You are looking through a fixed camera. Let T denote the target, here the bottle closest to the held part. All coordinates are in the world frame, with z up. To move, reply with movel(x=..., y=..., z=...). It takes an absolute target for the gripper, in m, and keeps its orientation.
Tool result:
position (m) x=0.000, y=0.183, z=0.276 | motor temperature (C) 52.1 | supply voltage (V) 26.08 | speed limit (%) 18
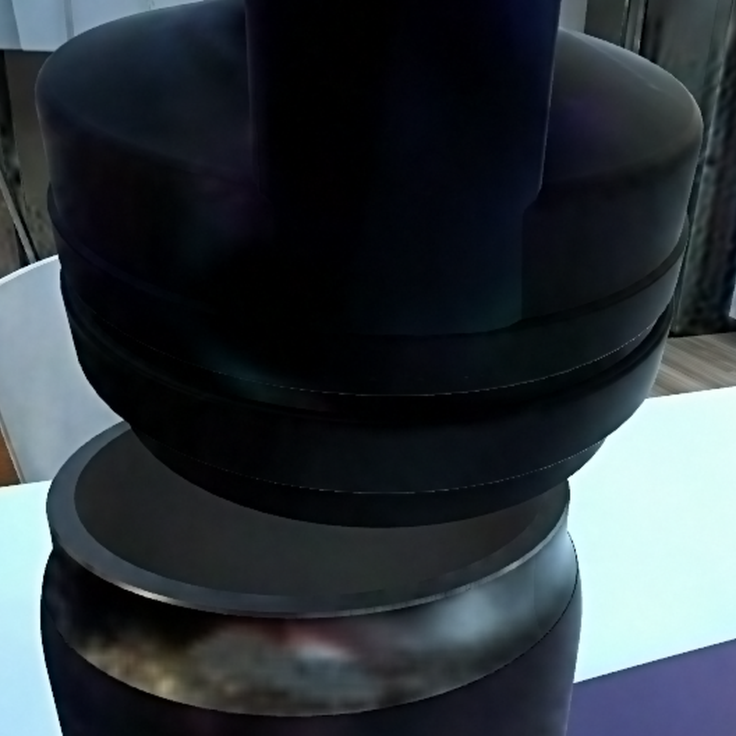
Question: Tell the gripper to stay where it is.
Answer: movel(x=0.000, y=0.183, z=0.276)
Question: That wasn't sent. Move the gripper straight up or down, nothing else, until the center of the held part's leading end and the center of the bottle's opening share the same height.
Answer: movel(x=0.000, y=0.183, z=0.258)
